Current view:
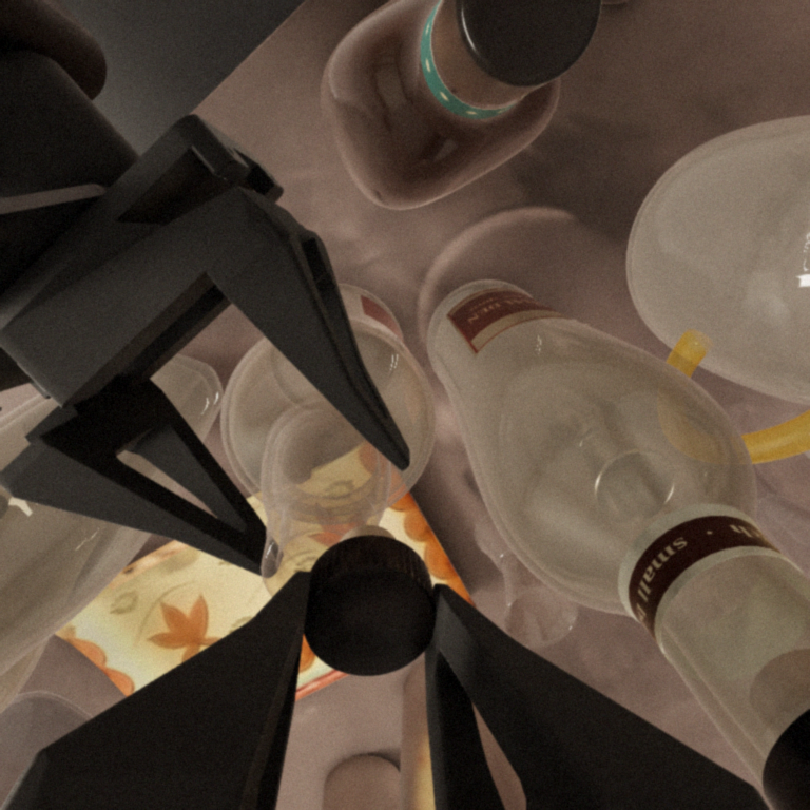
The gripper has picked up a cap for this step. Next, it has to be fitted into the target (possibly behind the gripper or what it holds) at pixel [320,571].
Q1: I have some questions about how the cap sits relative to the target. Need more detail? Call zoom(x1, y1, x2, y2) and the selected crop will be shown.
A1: zoom(230, 350, 520, 640)
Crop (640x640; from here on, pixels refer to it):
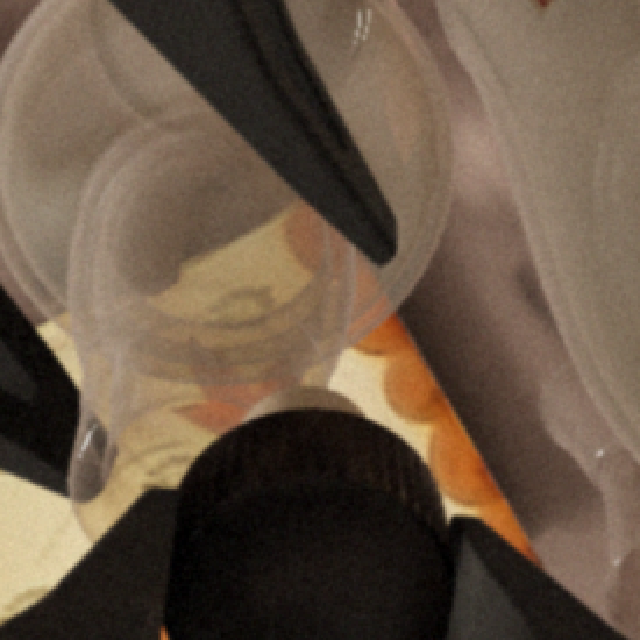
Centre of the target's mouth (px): (199, 488)
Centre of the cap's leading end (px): (304, 440)
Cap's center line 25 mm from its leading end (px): (309, 590)
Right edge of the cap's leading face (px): (372, 440)
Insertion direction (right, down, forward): [-0.09, -0.35, 0.93]
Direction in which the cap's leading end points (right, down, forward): [-0.08, -0.34, 0.94]
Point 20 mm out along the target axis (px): (190, 607)
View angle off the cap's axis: 33.6°
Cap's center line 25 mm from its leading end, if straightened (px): (313, 591)
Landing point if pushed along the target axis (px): (303, 424)
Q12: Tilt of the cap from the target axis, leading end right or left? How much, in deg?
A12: Right, 0.8°
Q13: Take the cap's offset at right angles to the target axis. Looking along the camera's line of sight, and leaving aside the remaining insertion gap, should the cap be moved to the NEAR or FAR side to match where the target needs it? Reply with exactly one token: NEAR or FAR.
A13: FAR
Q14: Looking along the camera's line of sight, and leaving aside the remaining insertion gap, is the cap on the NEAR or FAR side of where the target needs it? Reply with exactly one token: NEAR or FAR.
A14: NEAR
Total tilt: 0.8°
